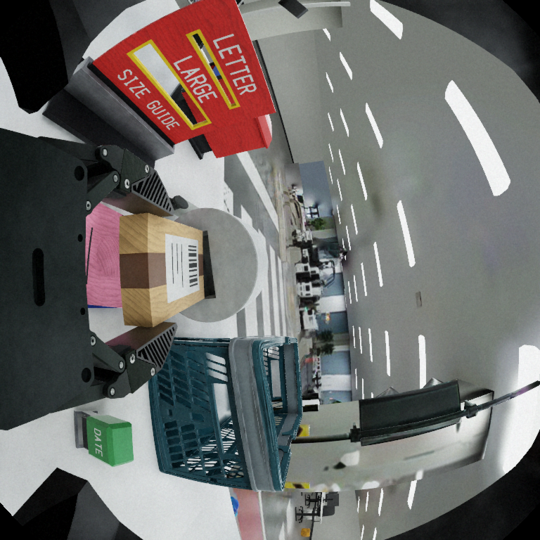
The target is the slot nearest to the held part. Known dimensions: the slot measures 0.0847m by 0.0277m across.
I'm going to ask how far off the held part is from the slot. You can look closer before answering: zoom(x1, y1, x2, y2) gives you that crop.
zoom(60, 160, 260, 360)
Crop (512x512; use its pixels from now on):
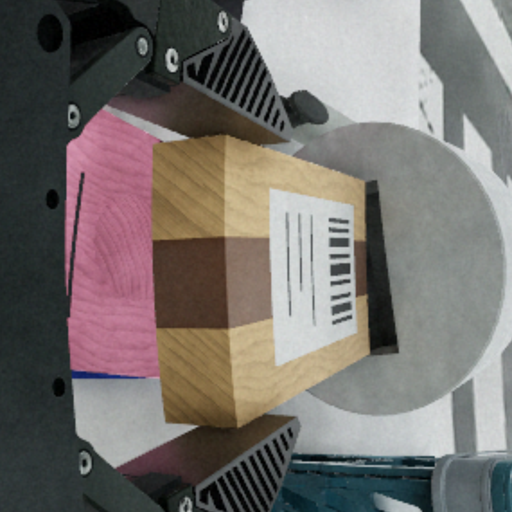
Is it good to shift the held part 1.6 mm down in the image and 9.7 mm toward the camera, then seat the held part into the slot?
No. Tilt the held part's rear end 10° away from the camera, pivoting on its leading end. Twist it 6° counterclockwise, as seen from its rear end. Then make that move, and push it straight in.
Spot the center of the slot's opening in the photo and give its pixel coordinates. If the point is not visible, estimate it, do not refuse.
(362, 269)
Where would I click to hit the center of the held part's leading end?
(340, 268)
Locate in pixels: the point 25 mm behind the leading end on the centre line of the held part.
(322, 270)
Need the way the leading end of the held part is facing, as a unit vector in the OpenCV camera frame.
[0.03, -0.05, 1.00]
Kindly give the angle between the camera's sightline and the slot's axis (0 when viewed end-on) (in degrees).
28
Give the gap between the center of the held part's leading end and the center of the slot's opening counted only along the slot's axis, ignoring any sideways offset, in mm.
4.7
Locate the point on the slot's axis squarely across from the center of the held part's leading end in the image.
(357, 270)
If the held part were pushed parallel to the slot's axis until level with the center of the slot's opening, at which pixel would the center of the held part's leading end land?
(345, 268)
